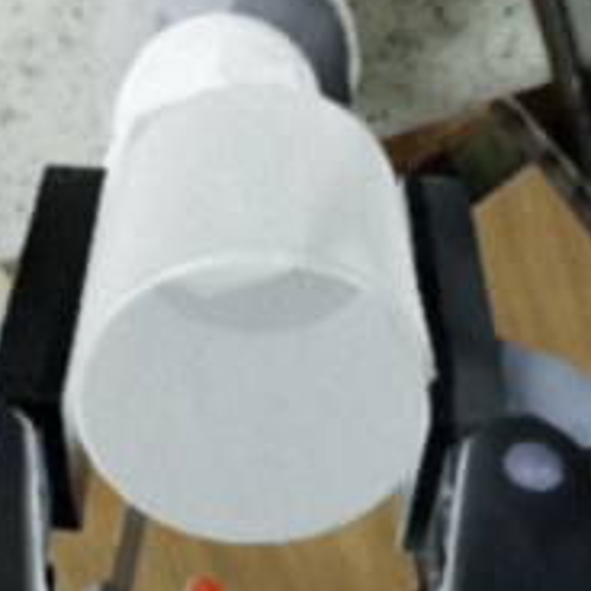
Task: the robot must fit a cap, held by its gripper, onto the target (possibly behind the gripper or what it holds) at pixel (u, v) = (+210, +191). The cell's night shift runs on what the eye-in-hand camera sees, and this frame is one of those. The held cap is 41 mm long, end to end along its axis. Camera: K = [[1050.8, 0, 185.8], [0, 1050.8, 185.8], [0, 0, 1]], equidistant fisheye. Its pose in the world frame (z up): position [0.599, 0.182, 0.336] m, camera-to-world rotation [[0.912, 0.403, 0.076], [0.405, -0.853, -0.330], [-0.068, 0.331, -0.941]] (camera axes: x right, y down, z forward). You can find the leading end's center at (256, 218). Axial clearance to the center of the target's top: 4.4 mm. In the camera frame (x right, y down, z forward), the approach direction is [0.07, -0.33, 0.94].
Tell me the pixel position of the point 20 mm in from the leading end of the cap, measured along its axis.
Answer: (254, 299)
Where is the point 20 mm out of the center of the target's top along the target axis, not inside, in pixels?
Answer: (202, 253)
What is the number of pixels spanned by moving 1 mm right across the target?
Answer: 7.8
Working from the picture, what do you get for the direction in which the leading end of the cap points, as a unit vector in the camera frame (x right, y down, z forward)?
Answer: [0.07, -0.41, 0.91]
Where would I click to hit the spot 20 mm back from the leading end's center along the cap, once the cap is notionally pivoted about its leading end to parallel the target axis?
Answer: (255, 286)
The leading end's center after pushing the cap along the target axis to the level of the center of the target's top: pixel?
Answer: (256, 206)
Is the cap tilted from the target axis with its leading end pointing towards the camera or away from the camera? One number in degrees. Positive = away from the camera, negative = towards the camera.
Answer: -5
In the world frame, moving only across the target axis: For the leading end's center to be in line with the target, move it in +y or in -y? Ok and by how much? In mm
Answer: 0.7 mm -y
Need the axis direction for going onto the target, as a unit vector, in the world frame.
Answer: [0.00, 0.00, -1.00]
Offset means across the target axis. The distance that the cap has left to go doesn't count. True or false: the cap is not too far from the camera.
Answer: False
